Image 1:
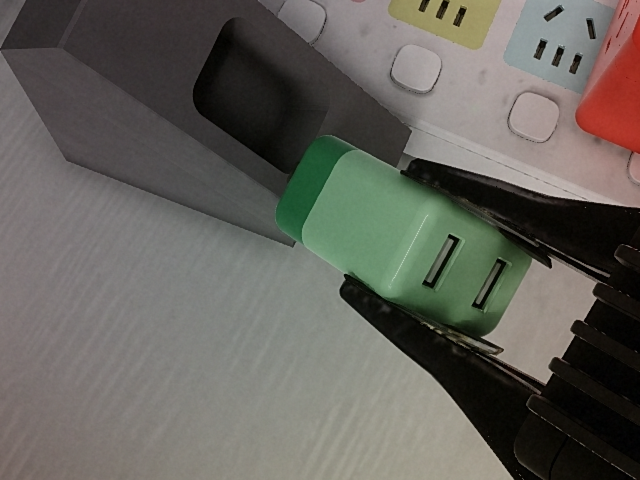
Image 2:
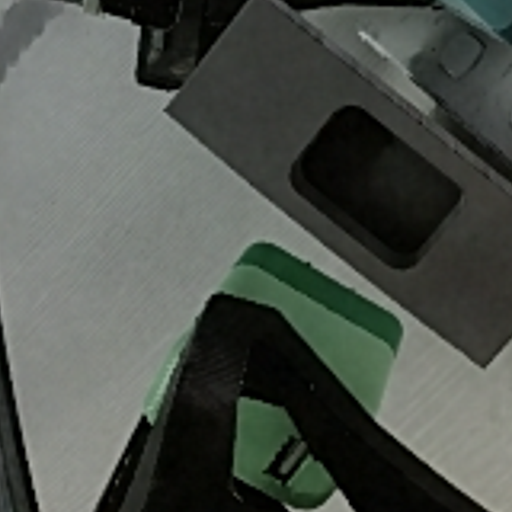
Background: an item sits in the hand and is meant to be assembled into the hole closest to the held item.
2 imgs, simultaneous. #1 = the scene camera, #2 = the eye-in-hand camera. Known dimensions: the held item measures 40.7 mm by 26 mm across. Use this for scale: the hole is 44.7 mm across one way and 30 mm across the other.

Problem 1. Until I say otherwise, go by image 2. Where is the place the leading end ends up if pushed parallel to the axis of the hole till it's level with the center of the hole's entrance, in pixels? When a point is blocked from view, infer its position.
(340, 257)
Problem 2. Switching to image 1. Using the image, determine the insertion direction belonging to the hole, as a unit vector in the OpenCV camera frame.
[-0.65, -0.12, 0.75]
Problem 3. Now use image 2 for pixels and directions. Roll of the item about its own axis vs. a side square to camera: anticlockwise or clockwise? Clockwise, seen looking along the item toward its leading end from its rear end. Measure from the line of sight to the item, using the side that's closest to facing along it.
Clockwise
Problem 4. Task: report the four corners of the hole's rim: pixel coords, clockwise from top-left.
(347, 95), (473, 197), (404, 279), (280, 178)
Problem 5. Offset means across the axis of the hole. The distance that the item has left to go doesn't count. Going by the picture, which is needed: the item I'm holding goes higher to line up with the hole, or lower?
higher
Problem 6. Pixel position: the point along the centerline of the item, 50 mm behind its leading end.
(265, 401)
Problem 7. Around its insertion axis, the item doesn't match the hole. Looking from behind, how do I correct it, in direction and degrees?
Clockwise by 8°
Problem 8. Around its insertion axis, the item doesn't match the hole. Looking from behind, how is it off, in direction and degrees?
Counter-clockwise by 8°
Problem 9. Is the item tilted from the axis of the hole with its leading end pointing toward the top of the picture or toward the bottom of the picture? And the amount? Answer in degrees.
Up, 14 degrees
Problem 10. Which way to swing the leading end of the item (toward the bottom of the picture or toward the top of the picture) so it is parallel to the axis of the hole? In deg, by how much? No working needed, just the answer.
Down, 14 degrees
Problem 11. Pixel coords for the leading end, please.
(326, 282)
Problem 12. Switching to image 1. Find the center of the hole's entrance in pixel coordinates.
(265, 97)
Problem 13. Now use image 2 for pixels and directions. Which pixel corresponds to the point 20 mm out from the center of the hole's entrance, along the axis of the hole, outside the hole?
(369, 200)
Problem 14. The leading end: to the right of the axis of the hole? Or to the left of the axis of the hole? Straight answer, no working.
Left
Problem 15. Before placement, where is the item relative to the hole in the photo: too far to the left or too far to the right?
It's too far to the left.
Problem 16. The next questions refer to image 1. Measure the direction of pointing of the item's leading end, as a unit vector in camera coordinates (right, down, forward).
[-0.57, -0.38, 0.73]
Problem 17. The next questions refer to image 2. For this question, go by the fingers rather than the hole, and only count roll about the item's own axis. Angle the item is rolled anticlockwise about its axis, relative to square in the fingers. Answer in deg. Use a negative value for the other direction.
2
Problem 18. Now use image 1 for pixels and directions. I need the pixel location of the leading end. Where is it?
(309, 180)
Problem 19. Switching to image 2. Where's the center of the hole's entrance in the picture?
(376, 188)
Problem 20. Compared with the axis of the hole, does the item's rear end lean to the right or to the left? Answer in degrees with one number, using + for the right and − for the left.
-6
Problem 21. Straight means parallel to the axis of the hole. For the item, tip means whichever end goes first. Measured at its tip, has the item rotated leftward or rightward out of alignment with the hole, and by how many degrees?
Rightward, 6°
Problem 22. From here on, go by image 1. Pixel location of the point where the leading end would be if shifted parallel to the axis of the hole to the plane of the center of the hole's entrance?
(245, 172)
